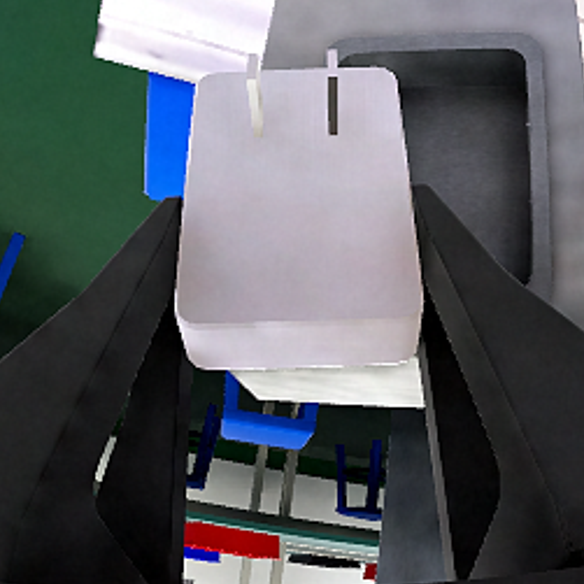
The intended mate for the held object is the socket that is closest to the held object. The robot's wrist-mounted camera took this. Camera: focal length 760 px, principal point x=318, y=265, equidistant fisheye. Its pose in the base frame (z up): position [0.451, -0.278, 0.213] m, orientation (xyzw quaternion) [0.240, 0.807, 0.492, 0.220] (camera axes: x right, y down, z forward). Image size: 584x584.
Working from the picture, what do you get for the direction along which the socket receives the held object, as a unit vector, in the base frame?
[0.42, 0.91, 0.00]
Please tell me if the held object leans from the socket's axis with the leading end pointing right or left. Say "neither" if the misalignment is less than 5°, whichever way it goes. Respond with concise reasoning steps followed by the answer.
Leading end at x=299, y=229
20 mm back along its center line: x=295, y=157
If it were straight, that would be at x=269, y=168
The difference has a component of 27.6 px right
At about 6.39 px/mm, that's 27.6 / 6.39 = 4.3 mm
Its tail end leans asin(4.3 / 20) = 12° that way, so its leading end points left
So: Left
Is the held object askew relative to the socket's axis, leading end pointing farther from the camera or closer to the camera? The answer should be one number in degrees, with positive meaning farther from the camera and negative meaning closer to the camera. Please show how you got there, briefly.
Leading end at x=299, y=229
20 mm back along its center line: x=295, y=157
If it were straight, that would be at x=269, y=168
The difference has a component of 5.0 px farther from the camera
At about 5.13 px/mm, that's 5.0 / 5.13 = 1.0 mm
Its tail end leans asin(1.0 / 20) = 3° that way, so its leading end points closer to the camera
So: -3
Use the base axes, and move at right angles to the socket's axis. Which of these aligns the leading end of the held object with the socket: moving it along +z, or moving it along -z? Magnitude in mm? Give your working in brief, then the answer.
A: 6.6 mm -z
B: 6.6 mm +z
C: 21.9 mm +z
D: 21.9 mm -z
Move right ≈ 26.5 mm, along [-0.85, 0.39, -0.34]
Move farther from the camera ≈ 13.7 mm, along [0.31, -0.14, -0.94]
z: 26.5 × -0.34 + 13.7 × -0.94 = -21.9 mm
So: D
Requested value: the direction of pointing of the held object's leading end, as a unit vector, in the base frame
[0.58, 0.81, 0.12]
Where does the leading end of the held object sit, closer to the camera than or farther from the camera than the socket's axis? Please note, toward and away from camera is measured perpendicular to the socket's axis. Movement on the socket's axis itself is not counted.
Closer
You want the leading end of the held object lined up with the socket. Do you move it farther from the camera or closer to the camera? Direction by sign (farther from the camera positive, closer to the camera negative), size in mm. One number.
13.7
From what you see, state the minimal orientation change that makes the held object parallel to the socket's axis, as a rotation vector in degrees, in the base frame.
[-6, 3, 11]
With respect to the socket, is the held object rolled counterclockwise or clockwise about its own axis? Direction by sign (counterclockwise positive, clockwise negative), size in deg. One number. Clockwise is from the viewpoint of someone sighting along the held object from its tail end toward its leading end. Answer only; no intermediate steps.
9
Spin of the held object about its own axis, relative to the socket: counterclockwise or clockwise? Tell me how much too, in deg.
9° counterclockwise
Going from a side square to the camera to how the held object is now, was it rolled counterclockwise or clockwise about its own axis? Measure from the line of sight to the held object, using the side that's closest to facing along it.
Clockwise
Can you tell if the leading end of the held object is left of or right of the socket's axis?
Left
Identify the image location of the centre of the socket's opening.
x=425, y=158
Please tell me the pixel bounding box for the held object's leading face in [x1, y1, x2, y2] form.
[185, 115, 420, 371]
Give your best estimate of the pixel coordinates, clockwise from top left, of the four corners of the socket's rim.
x=338, y=53, x=525, y=47, x=532, y=293, x=306, y=289
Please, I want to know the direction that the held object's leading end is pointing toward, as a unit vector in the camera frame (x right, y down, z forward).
[0.02, 0.53, 0.85]
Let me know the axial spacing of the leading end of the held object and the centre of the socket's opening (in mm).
10.7
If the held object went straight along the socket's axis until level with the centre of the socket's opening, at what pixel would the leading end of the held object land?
x=313, y=256
